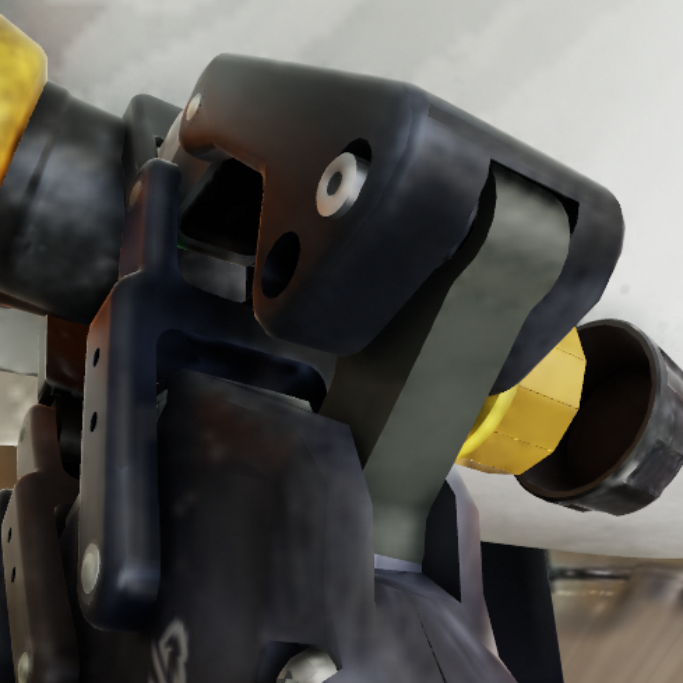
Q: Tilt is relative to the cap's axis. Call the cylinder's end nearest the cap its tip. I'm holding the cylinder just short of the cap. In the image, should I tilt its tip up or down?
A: Down
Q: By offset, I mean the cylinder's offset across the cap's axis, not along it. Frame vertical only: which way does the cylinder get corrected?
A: Toward the top
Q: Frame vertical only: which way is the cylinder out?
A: Toward the bottom
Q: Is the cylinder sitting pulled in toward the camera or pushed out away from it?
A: Pushed out away from the camera, 7.6 mm.
